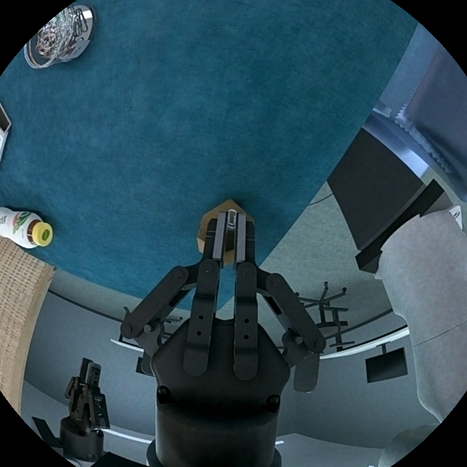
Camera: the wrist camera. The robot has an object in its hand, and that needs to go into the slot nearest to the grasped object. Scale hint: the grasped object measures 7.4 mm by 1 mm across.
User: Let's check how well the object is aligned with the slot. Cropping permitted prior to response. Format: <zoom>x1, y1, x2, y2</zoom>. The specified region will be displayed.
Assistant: <zoom>190, 160, 290, 260</zoom>
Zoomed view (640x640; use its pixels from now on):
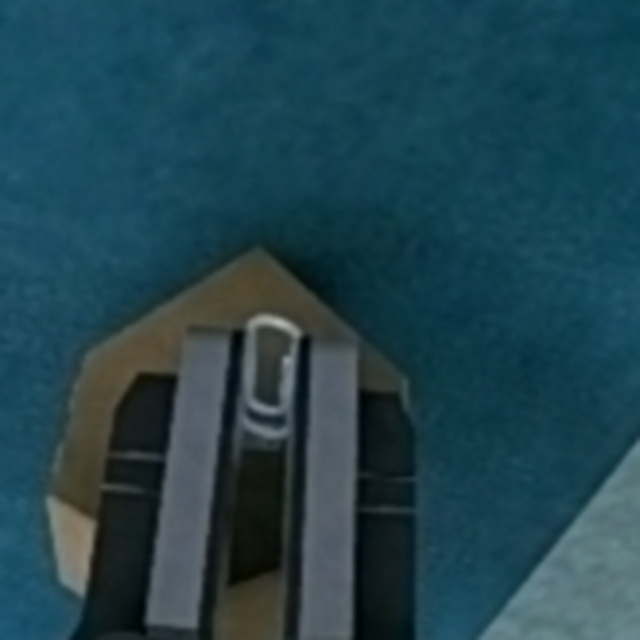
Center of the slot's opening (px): (235, 433)
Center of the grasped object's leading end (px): (264, 434)
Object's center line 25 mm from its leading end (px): (270, 332)
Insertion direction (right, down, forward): [-0.04, 0.66, 0.75]
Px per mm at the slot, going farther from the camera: 5.4
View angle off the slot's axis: 43 deg
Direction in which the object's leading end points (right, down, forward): [-0.04, 0.43, 0.90]
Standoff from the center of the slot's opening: 5.5 mm
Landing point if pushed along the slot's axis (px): (263, 462)
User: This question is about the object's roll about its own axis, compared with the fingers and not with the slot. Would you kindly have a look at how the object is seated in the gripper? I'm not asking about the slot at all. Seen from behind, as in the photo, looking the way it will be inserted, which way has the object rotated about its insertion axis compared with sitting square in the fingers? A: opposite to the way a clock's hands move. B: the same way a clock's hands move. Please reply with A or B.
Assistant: B
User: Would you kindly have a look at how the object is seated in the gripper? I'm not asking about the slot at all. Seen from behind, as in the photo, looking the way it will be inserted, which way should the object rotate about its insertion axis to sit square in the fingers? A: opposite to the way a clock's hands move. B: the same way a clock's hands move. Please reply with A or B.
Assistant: A
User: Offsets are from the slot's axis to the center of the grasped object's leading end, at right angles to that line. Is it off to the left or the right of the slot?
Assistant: right
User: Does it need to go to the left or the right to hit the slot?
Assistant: left
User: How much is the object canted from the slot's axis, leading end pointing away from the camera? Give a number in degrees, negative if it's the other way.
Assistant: 16
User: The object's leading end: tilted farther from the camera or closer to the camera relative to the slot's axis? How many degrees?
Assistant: Farther, 16 deg
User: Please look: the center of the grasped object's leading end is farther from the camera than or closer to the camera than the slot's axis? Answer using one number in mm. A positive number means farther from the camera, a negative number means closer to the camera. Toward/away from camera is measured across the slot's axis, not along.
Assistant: -5.1
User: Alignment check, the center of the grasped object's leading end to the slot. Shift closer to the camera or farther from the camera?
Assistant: Farther
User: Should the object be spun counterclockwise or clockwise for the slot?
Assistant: Counterclockwise
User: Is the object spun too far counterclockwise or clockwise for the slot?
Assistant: Clockwise
